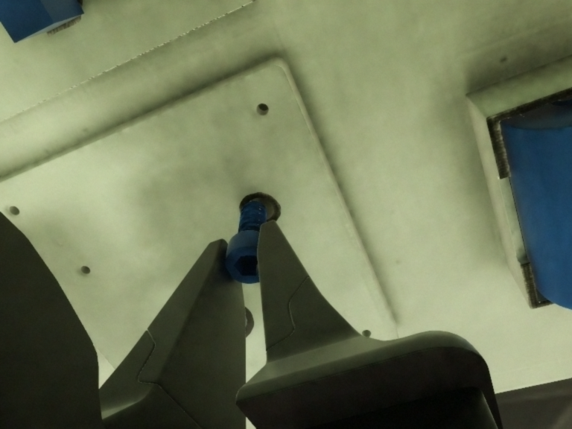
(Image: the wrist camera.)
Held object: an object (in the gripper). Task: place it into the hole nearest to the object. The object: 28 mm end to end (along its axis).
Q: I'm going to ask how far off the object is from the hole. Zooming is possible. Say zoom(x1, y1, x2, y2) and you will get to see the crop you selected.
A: zoom(190, 180, 300, 290)
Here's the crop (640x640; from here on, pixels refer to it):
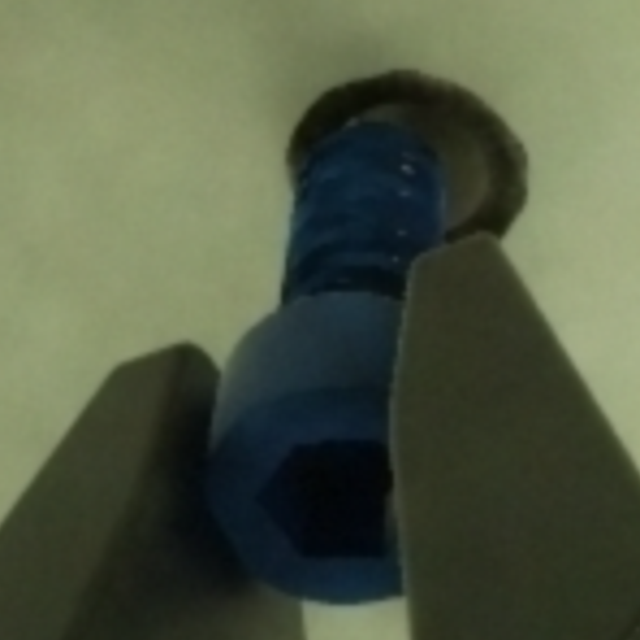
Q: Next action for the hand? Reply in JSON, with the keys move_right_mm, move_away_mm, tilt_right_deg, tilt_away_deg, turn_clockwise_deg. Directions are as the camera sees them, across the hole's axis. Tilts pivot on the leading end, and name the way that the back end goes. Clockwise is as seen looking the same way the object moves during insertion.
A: {"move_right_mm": 1.8, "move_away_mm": -0.2, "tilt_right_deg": -4, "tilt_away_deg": 1, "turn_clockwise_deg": 0}
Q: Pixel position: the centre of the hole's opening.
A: (407, 174)
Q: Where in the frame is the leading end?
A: (371, 182)
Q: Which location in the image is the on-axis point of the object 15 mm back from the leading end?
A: (356, 340)
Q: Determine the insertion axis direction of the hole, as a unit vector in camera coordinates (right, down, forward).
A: [0.07, -0.51, 0.86]
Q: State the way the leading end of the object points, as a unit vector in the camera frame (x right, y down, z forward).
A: [-0.01, -0.51, 0.86]
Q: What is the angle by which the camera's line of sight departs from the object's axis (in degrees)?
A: 31
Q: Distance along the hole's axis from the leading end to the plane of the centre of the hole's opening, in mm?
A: 1.4 mm
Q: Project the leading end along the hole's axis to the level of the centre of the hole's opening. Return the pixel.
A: (375, 169)
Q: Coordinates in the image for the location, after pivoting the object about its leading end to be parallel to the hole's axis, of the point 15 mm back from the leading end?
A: (332, 338)
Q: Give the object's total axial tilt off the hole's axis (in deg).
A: 4
